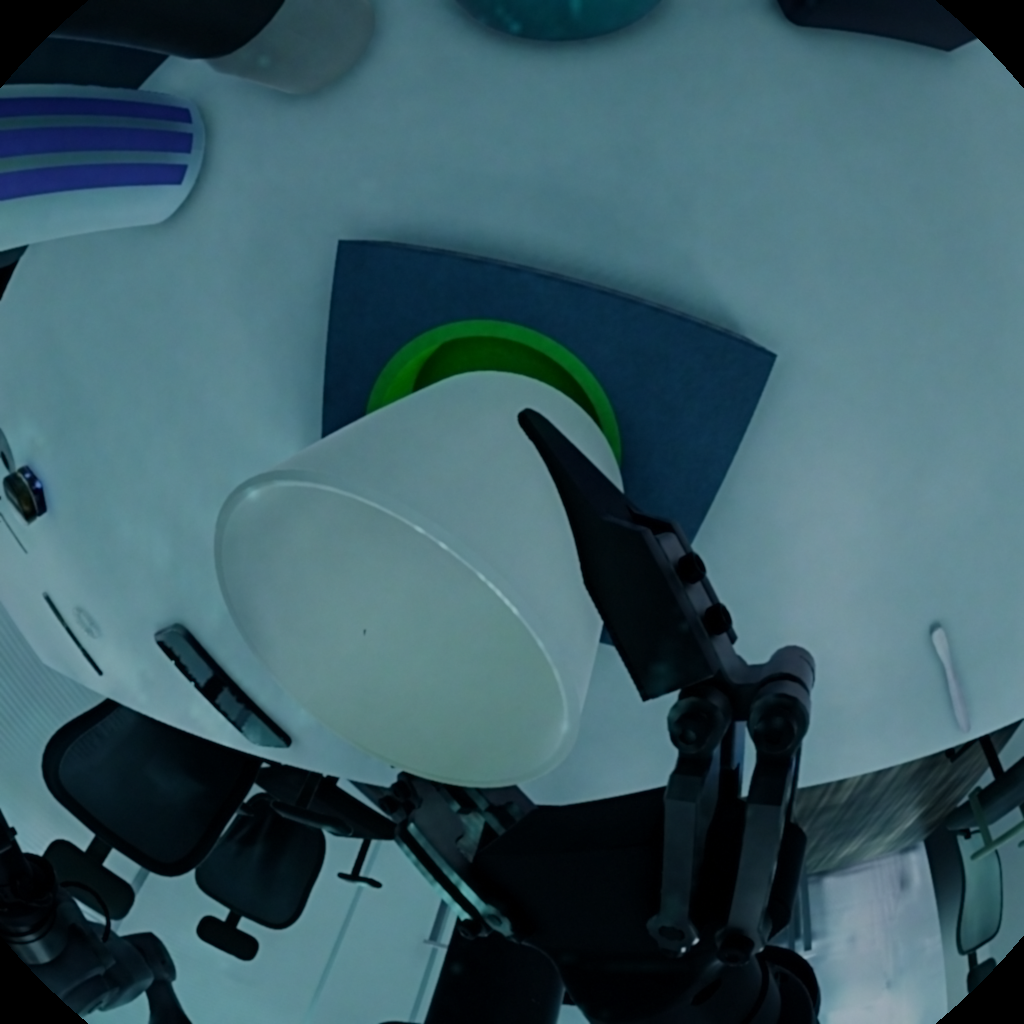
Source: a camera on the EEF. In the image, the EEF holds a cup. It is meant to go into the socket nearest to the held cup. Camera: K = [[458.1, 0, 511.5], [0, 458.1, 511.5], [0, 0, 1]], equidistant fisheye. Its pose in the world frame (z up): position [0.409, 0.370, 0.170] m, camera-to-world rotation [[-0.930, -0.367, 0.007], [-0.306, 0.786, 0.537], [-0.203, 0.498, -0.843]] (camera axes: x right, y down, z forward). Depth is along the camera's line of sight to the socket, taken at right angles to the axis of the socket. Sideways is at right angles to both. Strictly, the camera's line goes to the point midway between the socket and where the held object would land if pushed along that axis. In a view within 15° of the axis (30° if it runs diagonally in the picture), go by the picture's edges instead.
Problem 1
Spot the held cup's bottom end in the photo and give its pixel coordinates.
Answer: (502, 488)
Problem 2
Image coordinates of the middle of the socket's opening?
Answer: (484, 455)
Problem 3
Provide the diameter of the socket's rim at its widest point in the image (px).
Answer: 235
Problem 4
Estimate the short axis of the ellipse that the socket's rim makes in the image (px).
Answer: 210
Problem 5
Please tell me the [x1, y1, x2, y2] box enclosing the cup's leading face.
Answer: [399, 371, 622, 585]
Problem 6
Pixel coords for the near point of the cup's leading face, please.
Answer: (560, 390)
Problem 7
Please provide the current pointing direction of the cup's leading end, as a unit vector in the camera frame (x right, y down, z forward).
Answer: [0.32, -0.48, 0.82]
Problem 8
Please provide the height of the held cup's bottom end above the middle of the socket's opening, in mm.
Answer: 12
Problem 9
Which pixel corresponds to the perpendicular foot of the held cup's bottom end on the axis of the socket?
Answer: (475, 469)
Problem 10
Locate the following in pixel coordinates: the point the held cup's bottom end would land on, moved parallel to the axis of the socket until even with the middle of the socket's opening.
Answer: (510, 473)
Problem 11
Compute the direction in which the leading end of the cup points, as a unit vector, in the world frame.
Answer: [-0.12, -0.03, -0.99]
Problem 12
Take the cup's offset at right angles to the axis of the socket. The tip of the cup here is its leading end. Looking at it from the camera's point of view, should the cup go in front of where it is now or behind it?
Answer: front
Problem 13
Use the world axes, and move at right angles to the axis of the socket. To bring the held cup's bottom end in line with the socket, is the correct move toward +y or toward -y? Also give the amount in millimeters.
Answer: 3 mm -y
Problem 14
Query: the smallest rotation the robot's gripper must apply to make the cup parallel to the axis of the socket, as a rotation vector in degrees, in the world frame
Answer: [2, -7, 0]
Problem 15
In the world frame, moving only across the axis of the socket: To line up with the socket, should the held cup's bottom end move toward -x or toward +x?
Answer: +x
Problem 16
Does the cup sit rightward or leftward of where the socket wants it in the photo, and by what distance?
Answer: Rightward, 10 mm
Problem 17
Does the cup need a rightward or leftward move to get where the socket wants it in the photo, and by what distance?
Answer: Leftward, 10 mm
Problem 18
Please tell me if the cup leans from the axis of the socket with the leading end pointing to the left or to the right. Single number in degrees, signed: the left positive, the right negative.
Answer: -6
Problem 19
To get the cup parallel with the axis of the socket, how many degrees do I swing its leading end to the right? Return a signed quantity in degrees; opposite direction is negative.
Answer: -6
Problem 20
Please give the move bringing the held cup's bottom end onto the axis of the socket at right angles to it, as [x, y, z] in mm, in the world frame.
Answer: [10.0, -2.8, 0.0]
